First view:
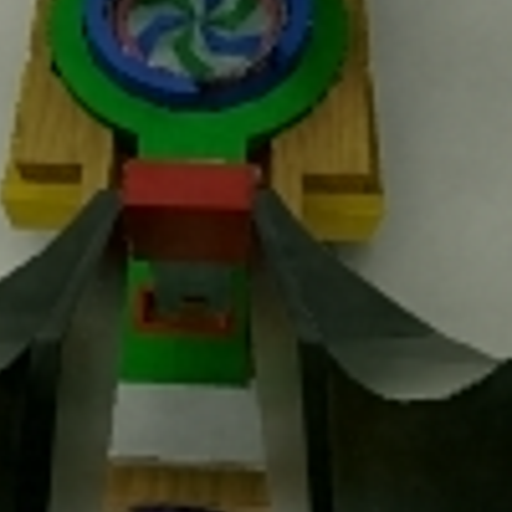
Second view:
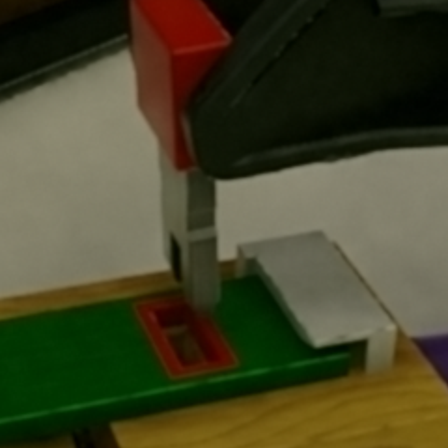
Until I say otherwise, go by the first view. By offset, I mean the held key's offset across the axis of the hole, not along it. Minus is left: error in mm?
2.1 mm

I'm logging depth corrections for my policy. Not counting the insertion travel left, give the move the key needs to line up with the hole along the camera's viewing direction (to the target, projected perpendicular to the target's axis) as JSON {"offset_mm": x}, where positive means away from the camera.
{"offset_mm": 2.1}

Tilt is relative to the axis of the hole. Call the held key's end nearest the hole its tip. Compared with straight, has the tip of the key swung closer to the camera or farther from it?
closer

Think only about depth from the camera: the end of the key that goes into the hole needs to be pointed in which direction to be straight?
Away from the camera
